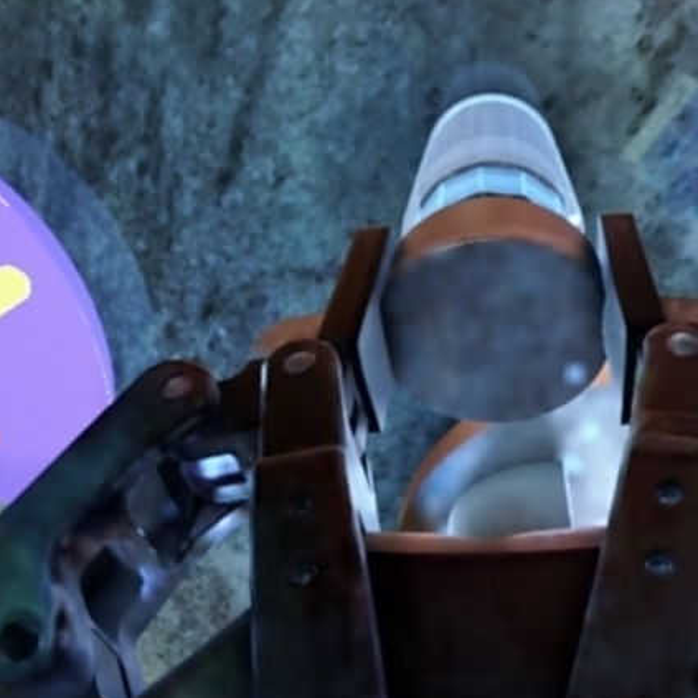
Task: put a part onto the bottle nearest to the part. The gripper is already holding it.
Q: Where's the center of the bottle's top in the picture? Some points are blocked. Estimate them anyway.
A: (493, 266)
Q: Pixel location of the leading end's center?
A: (495, 292)
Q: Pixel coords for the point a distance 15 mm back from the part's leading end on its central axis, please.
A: (494, 339)
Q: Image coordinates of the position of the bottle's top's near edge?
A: (492, 184)
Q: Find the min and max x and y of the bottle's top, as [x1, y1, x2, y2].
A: [407, 184, 579, 341]
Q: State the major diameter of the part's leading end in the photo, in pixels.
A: 217 px
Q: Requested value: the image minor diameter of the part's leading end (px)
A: 179 px
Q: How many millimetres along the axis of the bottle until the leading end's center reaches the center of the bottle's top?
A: 12 mm
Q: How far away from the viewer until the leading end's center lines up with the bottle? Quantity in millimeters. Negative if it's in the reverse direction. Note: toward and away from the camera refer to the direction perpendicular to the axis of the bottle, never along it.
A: 0
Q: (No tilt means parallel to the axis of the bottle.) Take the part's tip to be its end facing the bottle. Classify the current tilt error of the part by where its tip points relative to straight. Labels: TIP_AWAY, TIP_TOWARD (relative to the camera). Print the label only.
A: TIP_TOWARD
